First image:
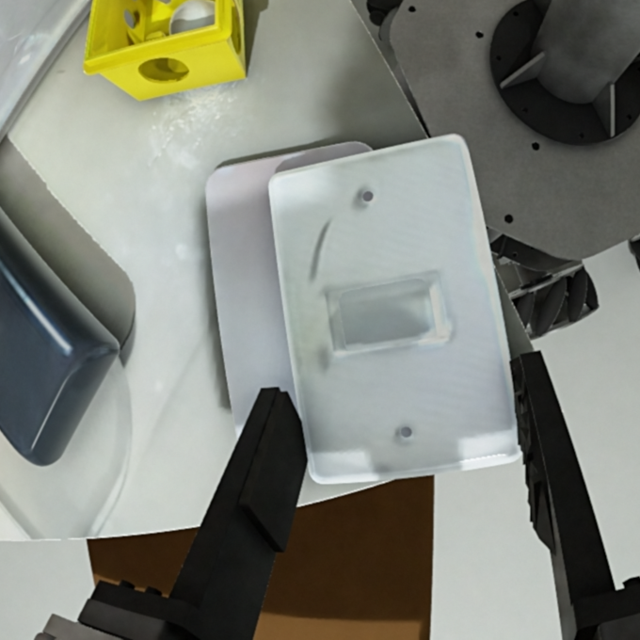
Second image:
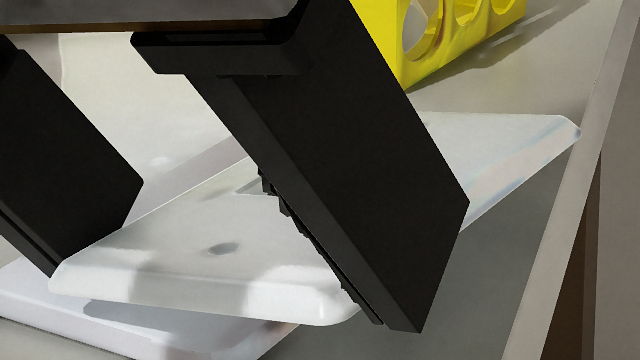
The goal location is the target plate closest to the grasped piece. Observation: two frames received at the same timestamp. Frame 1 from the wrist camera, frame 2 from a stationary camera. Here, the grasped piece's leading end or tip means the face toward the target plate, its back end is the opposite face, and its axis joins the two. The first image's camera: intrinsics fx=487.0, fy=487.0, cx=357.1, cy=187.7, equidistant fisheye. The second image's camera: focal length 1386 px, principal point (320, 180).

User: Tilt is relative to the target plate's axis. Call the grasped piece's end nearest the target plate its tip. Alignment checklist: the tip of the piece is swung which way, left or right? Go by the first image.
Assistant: right
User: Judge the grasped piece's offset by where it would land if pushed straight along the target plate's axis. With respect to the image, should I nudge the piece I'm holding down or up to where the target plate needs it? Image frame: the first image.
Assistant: up
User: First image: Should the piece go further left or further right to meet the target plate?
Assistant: left
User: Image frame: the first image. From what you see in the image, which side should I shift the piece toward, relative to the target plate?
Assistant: The left
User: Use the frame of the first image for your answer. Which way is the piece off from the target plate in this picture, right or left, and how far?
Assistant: Right, 31 mm
